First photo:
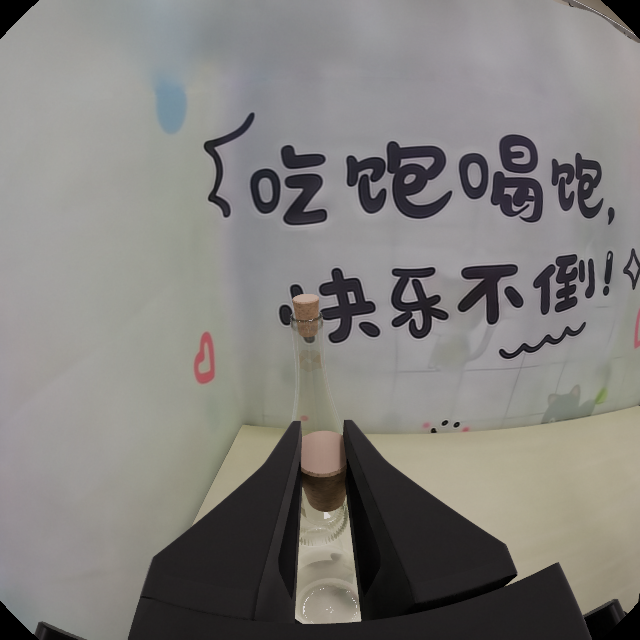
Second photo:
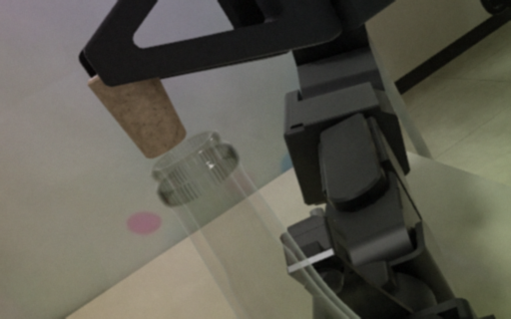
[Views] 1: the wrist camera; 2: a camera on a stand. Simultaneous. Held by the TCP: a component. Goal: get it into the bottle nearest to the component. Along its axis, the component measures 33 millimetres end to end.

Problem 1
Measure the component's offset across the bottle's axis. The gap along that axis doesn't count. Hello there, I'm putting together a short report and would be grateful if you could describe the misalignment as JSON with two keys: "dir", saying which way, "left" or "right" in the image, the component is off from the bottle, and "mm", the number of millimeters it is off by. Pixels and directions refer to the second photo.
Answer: {"dir": "left", "mm": 3.7}
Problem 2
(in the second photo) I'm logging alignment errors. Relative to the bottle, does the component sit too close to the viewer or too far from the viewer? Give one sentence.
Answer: It sits too far from the viewer.
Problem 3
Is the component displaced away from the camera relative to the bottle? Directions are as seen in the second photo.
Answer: Yes
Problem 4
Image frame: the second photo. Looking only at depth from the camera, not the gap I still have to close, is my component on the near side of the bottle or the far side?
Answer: It's on the far side.
